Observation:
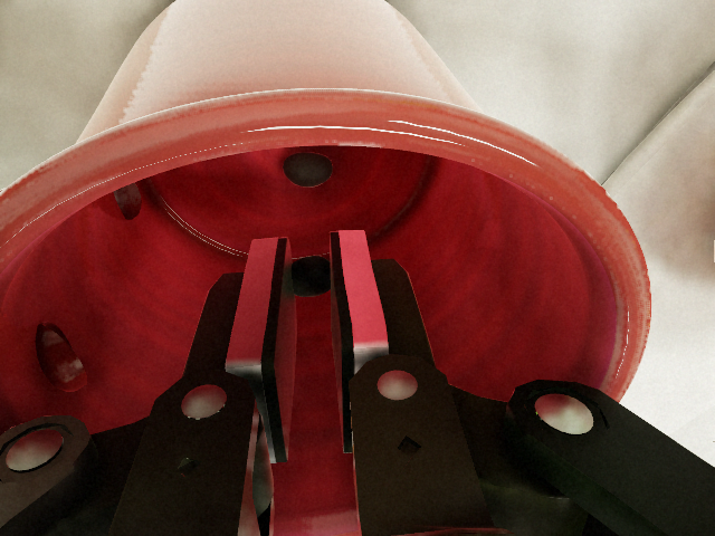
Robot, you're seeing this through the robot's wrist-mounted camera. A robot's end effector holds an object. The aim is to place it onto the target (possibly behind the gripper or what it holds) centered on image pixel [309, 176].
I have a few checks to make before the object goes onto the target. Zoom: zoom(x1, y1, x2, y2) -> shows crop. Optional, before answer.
zoom(190, 130, 410, 350)
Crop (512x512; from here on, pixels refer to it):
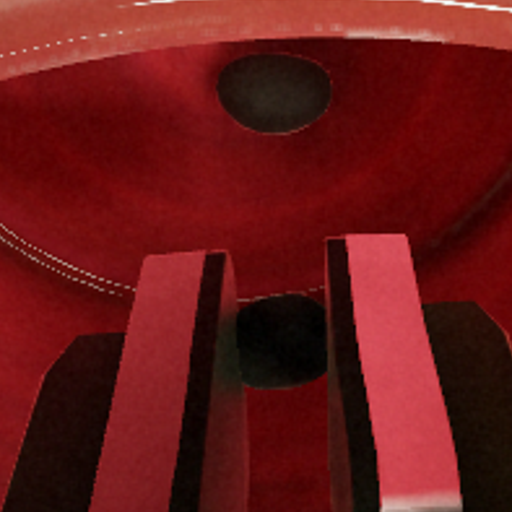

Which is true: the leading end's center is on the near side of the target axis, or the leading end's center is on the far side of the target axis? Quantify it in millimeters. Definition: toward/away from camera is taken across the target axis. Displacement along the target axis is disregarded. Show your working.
Leading end at (280, 326), target at (279, 110)
Gap along the axis ≈ 32.3 mm
Pushed straight on, it lands at (257, 130)
Its miss has a component of 17.5 px to the far side
Scale that way ≈ 8.15 px/mm
Offset = 17.5 / 8.15 = 2.1 mm
=> 2.1 mm to the far side

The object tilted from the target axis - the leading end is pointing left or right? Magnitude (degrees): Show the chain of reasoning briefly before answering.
Leading end at (280, 326)
10 mm back along its center line: (289, 409)
If it were straight, that would be at (290, 406)
The difference has a component of 0.9 px left
At about 12.37 px/mm, that's 0.9 / 12.37 = 0.1 mm
Its rear end leans asin(0.1 / 10) = 1° that way, so its leading end points right
=> 1 deg right

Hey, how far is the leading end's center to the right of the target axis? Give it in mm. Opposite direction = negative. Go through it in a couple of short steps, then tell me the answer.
Leading end at (280, 326), target at (279, 110)
Gap along the axis ≈ 32.3 mm
Pushed straight on, it lands at (257, 130)
Its miss has a component of 24.0 px left
Scale that way ≈ 9.43 px/mm
Offset = 24.0 / 9.43 = 2.5 mm
=> -2.5

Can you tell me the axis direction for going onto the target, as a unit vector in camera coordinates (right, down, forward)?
[-0.14, -0.65, 0.75]

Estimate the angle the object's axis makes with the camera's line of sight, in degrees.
42

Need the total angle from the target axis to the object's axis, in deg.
2
